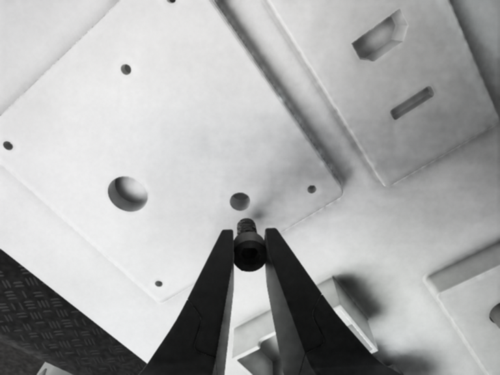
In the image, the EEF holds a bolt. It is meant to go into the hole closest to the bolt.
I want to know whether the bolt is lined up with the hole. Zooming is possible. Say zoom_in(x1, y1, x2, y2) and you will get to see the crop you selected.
zoom_in(190, 170, 310, 290)
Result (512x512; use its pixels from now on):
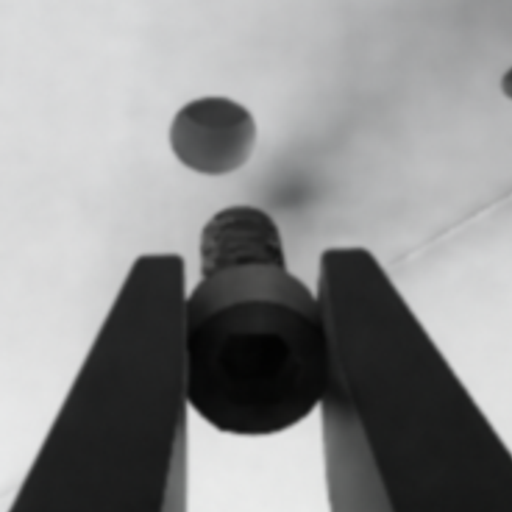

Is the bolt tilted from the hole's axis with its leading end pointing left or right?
left

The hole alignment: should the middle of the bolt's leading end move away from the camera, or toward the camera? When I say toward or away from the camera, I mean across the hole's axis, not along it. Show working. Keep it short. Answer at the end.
Leading end at (239, 241), hole at (214, 136)
Gap along the axis ≈ 5.6 mm
Pushed straight in, it lands at (240, 212)
Its miss has a component of 74.4 px away from the camera
Scale that way ≈ 8.3 px/mm
Offset = 74.4 / 8.3 = 9.0 mm
Answer: toward

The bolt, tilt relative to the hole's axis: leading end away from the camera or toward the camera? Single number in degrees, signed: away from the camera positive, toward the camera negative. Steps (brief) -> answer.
Leading end at (239, 241)
20 mm back along its center line: (250, 326)
If it were straight, that would be at (234, 361)
The difference has a component of 33.1 px toward the camera
At about 9.11 px/mm, that's 33.1 / 9.11 = 3.6 mm
Its rear end leans asin(3.6 / 20) = 10° that way, so its leading end points away from the camera
Answer: +10

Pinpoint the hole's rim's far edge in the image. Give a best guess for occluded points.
(212, 174)
